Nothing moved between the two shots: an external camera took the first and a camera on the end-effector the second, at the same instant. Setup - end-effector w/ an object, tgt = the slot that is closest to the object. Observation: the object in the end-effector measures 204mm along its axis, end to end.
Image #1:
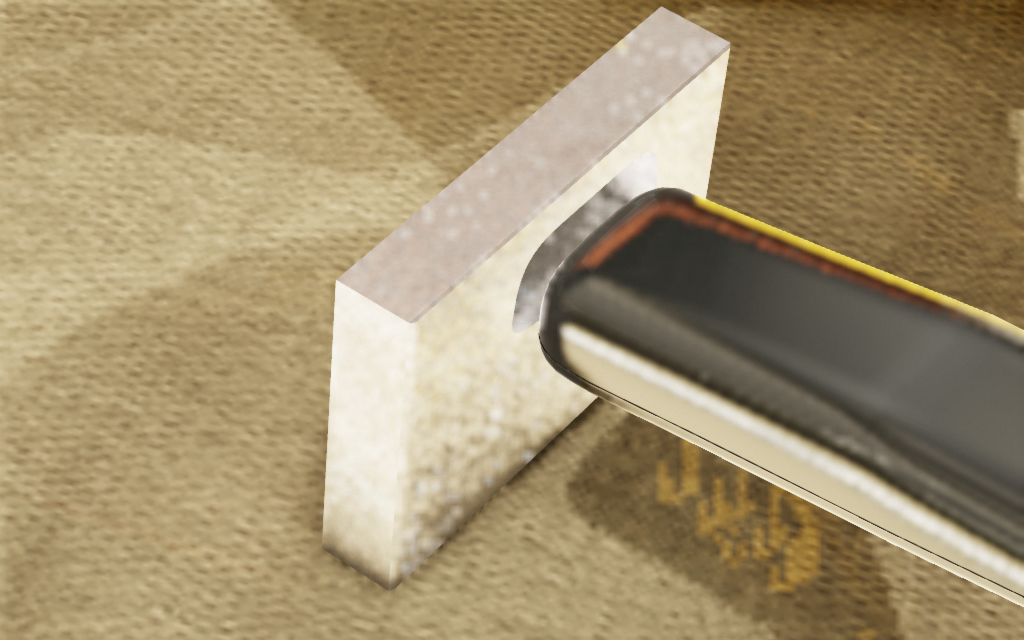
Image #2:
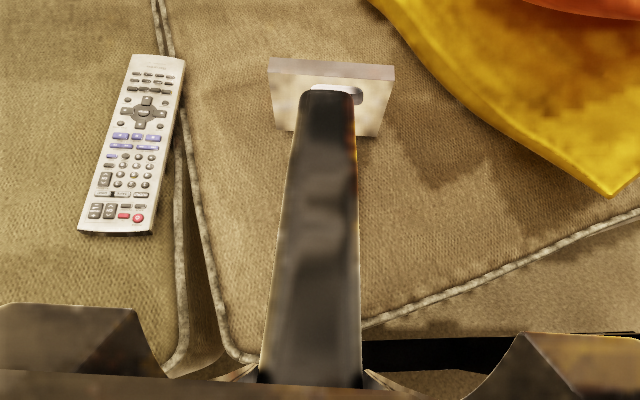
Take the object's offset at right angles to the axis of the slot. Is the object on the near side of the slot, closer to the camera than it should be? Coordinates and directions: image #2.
Yes
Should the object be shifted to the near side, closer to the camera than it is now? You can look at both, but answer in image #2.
No
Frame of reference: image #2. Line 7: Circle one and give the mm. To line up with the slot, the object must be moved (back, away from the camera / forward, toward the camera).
Back, away from the camera, 3.1 mm
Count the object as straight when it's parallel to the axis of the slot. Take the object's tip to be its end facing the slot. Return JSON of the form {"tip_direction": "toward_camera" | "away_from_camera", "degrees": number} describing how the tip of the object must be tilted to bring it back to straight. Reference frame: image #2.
{"tip_direction": "toward_camera", "degrees": 6.4}
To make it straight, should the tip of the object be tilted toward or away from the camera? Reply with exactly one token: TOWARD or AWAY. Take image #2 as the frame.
TOWARD
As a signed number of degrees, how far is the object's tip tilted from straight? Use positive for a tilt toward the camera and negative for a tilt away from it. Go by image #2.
-6.4°
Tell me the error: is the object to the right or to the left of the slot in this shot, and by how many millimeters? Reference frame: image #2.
To the left, 7.1 millimeters
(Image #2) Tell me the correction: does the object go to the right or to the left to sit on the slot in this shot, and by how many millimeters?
To the right, 7.1 millimeters
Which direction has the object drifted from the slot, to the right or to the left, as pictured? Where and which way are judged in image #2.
It has drifted to the left.
